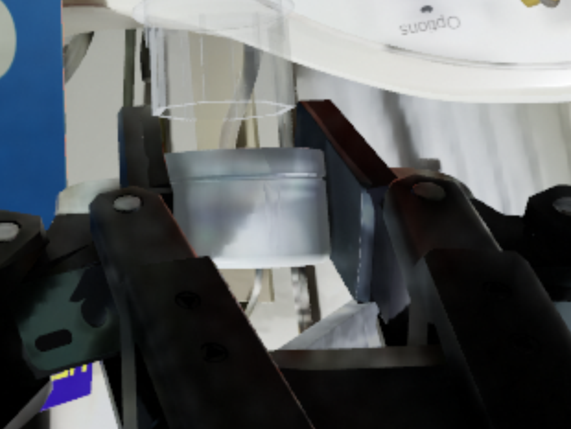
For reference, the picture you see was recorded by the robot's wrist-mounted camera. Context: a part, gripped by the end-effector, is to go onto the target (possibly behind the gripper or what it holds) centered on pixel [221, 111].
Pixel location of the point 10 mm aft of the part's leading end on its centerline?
(241, 209)
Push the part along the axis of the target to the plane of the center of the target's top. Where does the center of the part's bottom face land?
(234, 113)
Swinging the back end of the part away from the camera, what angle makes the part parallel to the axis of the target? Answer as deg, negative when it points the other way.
-1
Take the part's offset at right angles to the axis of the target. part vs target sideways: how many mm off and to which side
2 mm, right
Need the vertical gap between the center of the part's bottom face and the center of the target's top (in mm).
8 mm
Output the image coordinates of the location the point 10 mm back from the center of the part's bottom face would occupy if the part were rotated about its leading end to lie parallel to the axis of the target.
(240, 209)
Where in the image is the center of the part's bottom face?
(237, 154)
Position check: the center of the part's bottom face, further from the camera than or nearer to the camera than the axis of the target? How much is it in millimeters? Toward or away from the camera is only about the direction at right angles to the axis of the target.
Can't tell exactly from this view: somewhere between 4 mm nearer and 6 mm further. I'd look again from closer, or from another side.
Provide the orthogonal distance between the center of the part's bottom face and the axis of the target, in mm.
4 mm
